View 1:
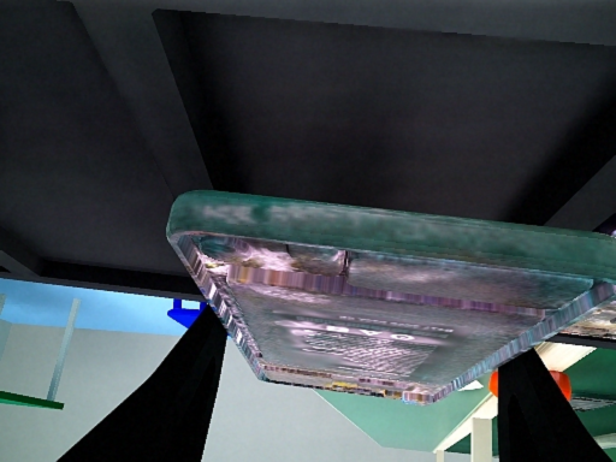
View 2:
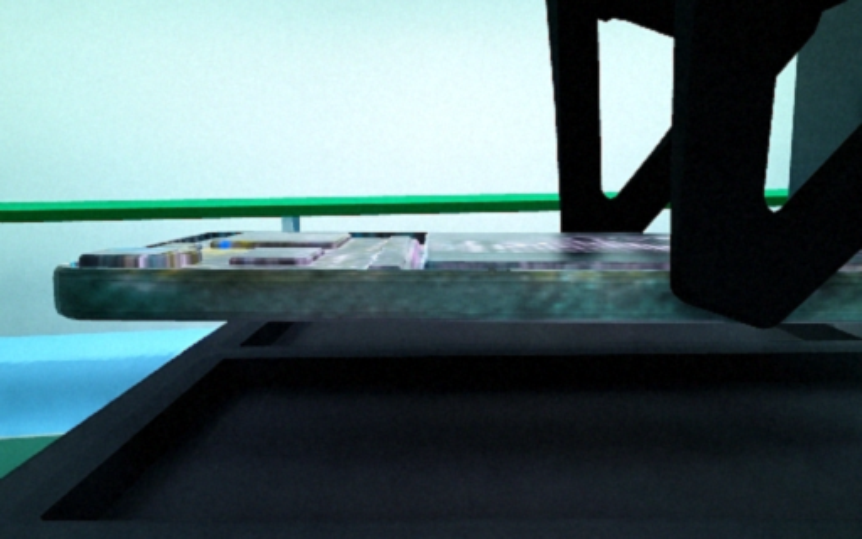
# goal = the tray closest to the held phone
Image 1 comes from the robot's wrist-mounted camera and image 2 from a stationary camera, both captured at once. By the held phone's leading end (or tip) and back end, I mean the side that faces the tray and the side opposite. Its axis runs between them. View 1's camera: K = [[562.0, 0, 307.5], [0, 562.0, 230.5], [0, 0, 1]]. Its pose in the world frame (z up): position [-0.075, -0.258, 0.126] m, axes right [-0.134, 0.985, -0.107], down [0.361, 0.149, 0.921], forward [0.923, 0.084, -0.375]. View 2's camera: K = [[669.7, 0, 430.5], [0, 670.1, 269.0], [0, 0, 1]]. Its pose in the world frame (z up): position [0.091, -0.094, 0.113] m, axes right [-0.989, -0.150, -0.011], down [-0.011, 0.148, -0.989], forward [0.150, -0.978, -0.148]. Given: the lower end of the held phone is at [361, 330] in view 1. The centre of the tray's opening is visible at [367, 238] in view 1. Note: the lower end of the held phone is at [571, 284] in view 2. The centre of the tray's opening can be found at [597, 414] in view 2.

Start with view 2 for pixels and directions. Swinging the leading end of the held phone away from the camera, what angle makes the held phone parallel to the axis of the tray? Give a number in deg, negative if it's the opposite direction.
1
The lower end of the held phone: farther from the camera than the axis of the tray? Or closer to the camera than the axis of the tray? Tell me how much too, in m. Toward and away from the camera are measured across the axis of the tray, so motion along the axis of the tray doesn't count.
0.0017 m closer
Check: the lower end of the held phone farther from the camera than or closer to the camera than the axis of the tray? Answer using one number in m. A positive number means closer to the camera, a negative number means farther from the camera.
0.0017
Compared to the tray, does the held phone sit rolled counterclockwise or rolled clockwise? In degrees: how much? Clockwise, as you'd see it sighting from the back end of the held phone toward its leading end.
1 degree counterclockwise
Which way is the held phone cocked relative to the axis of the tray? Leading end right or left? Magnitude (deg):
1 degree left
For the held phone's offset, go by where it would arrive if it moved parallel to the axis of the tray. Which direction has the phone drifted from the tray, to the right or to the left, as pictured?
It has drifted to the left.
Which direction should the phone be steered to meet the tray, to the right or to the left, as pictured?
It should be steered to the right.
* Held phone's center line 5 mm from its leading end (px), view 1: [359, 347]
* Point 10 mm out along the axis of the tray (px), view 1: [365, 269]
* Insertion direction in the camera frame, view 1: [0.11, -0.92, 0.38]
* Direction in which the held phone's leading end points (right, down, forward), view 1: [0.13, -0.91, 0.39]
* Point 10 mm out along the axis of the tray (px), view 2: [598, 366]
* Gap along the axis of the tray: 0.0266 m
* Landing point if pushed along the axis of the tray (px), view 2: [569, 415]
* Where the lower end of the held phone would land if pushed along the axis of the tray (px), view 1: [367, 245]
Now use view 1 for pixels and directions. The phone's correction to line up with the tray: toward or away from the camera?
Toward
